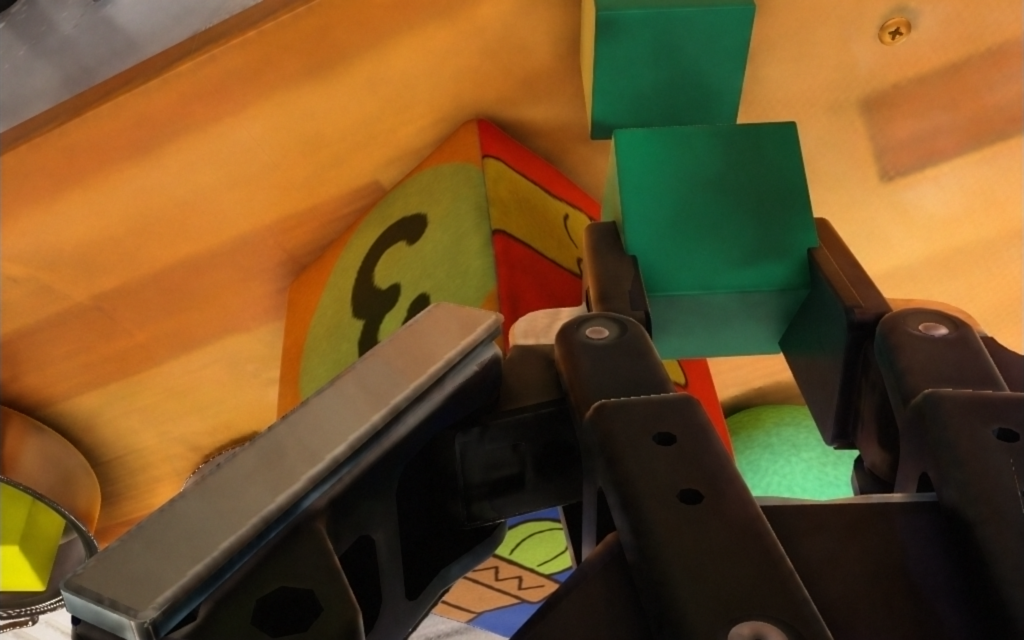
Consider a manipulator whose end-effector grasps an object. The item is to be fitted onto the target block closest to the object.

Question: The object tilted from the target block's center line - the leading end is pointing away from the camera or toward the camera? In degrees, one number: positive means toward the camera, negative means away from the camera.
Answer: 20
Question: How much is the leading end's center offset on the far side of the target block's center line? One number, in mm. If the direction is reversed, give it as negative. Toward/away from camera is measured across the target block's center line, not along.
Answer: -0.3
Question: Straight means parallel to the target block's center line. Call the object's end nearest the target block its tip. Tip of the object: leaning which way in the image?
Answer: Right
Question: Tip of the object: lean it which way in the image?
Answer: Left
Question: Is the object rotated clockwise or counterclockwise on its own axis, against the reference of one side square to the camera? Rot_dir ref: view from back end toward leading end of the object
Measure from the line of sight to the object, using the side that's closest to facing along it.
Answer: Clockwise
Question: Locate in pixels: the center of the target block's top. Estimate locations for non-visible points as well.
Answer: (669, 77)
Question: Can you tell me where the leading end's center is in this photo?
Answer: (690, 170)
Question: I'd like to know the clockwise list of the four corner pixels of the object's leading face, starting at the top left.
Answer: (612, 127), (797, 119), (757, 207), (599, 215)
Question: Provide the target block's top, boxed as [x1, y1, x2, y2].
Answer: [589, 4, 758, 142]
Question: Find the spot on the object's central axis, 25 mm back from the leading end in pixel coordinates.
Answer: (708, 304)
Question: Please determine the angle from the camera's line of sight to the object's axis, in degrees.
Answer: 61°
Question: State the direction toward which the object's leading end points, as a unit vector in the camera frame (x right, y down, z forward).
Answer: [-0.05, -0.93, 0.38]
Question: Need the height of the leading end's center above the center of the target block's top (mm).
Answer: 28.3 mm
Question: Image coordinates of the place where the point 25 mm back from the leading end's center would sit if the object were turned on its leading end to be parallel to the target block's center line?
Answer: (714, 273)
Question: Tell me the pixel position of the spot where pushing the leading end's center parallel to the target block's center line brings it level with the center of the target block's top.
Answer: (668, 76)
